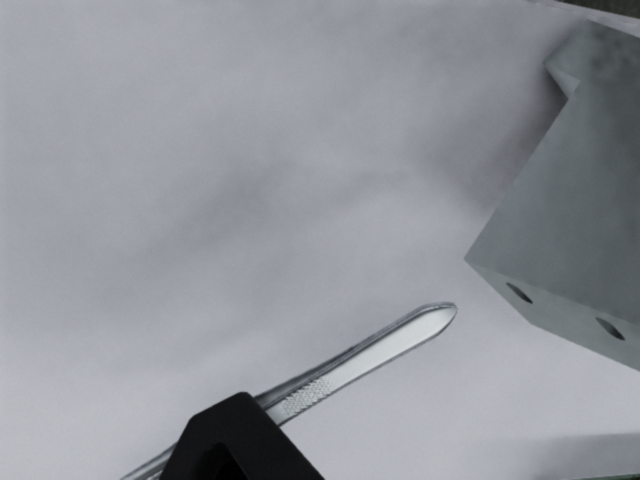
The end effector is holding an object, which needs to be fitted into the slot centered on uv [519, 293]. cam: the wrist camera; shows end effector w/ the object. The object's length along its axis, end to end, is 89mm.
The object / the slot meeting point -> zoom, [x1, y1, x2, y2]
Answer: [350, 190, 600, 440]
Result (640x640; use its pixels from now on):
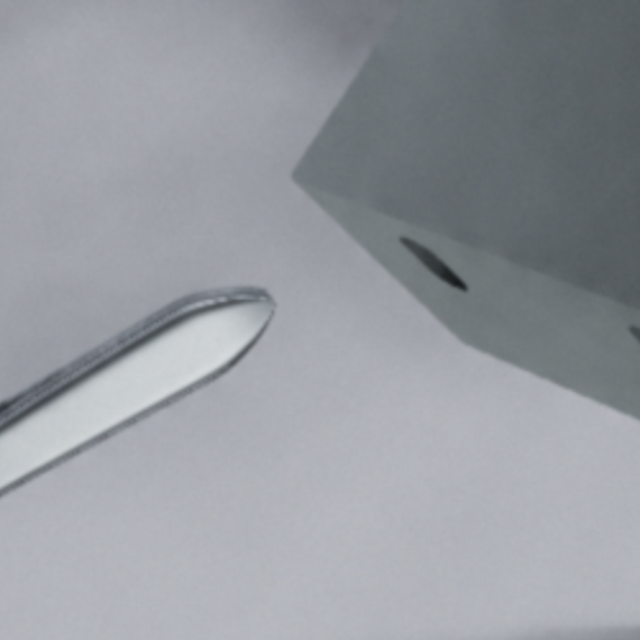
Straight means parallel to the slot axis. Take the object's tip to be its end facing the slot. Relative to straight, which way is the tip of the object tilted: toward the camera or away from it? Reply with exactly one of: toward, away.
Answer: toward
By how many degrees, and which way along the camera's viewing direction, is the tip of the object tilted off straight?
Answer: 4° toward the camera
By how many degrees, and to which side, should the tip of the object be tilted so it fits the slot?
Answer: 27° to the left
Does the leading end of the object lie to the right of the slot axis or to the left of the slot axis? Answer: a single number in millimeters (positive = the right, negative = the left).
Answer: -10
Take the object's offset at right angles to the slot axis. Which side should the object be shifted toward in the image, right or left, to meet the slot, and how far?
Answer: Right, 10 mm
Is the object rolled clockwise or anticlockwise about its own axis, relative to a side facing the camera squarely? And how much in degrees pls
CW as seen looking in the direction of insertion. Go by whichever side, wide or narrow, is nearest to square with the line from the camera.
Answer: 31 deg clockwise
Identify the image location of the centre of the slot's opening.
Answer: (434, 264)
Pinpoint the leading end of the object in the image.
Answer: (270, 297)
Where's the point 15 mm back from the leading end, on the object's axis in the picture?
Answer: (113, 386)
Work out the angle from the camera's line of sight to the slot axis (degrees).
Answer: 78
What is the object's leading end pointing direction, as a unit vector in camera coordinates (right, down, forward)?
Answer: [0.86, -0.50, -0.05]
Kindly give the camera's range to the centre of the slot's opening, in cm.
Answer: 15.9 cm
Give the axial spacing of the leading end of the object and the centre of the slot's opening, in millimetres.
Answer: 10
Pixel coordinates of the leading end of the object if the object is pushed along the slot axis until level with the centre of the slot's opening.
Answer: (335, 199)
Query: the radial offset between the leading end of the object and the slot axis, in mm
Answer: 10
